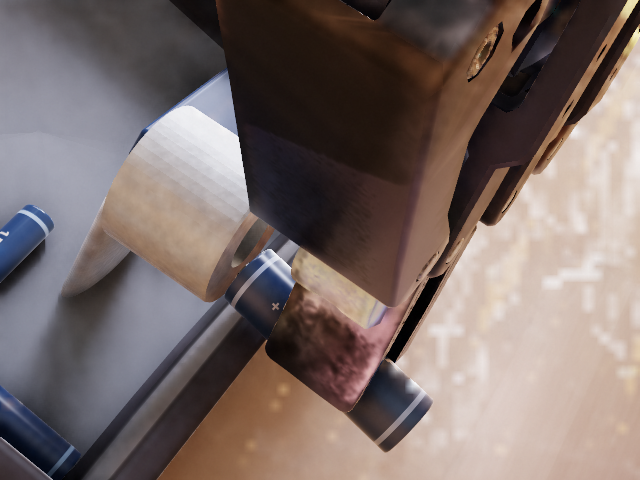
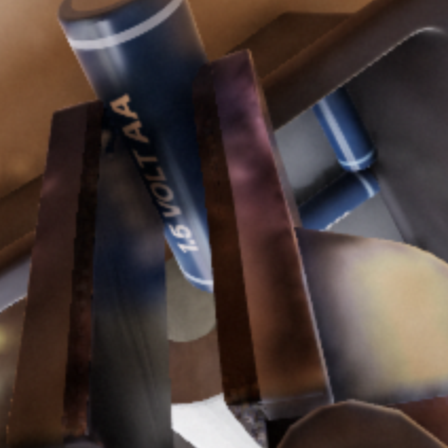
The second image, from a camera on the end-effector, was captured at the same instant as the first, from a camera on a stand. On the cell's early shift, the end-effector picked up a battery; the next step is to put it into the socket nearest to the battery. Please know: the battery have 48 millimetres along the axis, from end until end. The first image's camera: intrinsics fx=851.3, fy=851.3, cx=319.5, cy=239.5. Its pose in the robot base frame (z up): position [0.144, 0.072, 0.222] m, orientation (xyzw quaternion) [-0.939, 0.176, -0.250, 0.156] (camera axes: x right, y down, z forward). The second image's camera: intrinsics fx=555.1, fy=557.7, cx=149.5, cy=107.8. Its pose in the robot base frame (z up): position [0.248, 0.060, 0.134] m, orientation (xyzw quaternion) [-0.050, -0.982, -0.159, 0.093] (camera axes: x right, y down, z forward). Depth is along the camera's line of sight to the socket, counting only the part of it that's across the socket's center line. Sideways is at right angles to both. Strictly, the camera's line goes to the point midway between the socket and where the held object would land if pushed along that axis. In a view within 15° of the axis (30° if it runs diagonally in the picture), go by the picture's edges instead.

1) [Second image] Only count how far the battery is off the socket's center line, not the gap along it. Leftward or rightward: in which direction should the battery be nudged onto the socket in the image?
Leftward
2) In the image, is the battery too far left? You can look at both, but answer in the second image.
No
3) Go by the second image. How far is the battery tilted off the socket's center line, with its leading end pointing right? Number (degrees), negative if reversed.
-9
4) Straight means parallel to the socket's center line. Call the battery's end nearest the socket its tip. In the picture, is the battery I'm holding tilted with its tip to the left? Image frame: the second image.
Yes
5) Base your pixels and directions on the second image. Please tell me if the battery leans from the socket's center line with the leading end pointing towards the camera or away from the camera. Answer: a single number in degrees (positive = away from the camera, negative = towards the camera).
-2
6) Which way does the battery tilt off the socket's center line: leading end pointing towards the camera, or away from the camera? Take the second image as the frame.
Towards
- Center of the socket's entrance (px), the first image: (251, 239)
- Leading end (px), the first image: (243, 270)
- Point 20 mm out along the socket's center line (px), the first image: (326, 289)
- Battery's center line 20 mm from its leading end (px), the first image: (310, 334)
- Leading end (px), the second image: (226, 258)
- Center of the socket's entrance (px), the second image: (188, 292)
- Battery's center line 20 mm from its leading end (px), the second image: (187, 166)
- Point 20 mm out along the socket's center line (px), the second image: (129, 224)
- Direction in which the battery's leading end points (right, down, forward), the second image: [0.34, 0.77, 0.53]
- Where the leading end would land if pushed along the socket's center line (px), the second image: (234, 269)
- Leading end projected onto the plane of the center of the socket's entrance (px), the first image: (230, 261)
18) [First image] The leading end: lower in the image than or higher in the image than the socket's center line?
Lower
